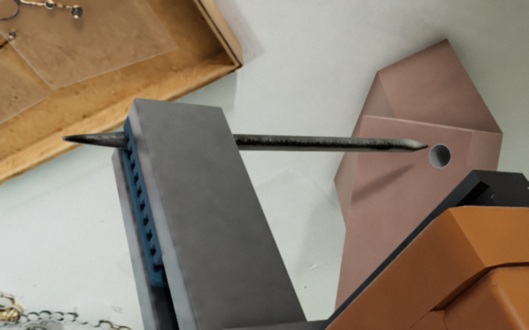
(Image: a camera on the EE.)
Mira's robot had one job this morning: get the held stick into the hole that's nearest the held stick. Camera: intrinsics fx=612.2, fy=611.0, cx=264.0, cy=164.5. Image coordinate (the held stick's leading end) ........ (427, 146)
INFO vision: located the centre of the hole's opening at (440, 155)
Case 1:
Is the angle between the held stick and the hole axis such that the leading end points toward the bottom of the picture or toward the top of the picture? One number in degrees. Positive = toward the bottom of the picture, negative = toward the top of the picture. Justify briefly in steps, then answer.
Leading end at (427, 146)
50 mm back along its center line: (311, 143)
If it were straight, that would be at (337, 143)
The difference has a component of 1.1 px toward the bottom of the picture
At about 3.44 px/mm, that's 1.1 / 3.44 = 0.3 mm
Its tail end leans asin(0.3 / 50) = 0° that way
Answer: 0

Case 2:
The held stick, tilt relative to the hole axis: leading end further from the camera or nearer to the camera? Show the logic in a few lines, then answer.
If it were straight, the held stick would be seen about 30° from end-on
It's seen about 42° from end-on
Its tail end leans 42 - 30 = 12° further from the camera, so its leading end points nearer to the camera
Answer: Nearer

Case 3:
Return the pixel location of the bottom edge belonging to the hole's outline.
(439, 167)

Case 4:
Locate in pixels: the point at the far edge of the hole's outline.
(429, 155)

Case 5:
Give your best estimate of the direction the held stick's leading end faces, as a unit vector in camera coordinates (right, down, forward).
[0.84, 0.00, 0.55]

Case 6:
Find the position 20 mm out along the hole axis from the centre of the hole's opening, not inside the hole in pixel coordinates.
(409, 155)

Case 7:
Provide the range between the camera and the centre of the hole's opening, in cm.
22.5 cm

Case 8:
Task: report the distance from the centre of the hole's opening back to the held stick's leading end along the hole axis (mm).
9.3 mm

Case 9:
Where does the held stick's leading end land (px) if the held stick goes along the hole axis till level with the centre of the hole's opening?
(441, 146)

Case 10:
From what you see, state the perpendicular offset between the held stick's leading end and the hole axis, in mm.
3.3 mm
